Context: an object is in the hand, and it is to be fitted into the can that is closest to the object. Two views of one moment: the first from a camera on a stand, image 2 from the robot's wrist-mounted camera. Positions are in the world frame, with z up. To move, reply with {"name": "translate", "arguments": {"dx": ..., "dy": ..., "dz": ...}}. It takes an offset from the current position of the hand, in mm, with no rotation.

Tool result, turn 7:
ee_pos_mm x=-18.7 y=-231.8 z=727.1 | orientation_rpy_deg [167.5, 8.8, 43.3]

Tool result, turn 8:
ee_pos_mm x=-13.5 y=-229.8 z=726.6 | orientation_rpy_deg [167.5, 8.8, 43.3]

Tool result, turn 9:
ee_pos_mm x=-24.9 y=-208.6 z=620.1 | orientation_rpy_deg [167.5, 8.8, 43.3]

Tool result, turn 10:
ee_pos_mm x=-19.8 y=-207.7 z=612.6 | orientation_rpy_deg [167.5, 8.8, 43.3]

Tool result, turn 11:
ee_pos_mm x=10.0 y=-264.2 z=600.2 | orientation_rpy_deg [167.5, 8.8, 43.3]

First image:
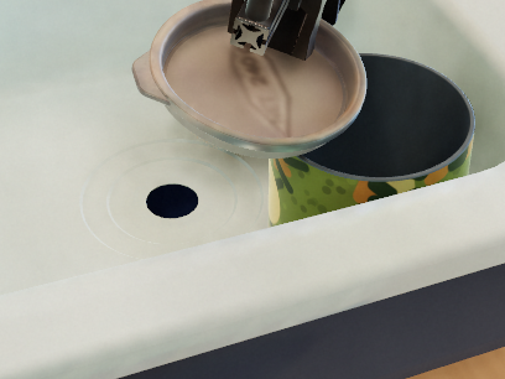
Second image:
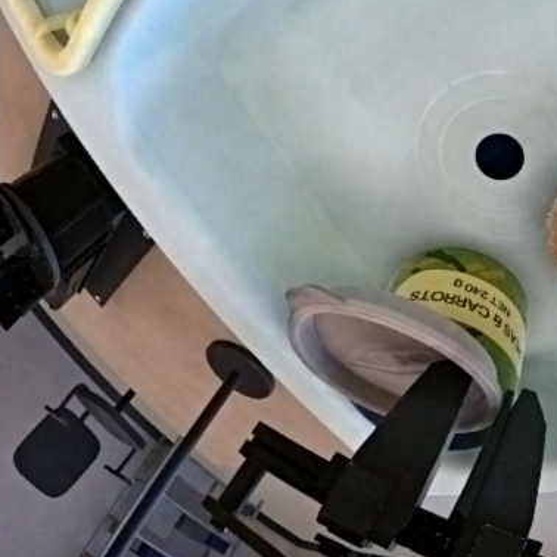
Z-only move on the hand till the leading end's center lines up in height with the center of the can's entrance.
{"name": "translate", "arguments": {"dx": 0.0, "dy": 0.0, "dz": -7.3}}
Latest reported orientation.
[167.5, 8.8, 43.3]
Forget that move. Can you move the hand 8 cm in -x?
{"name": "translate", "arguments": {"dx": -80.0, "dy": 0.0, "dz": 0.0}}
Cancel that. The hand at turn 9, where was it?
x=-24.9 y=-208.6 z=620.1
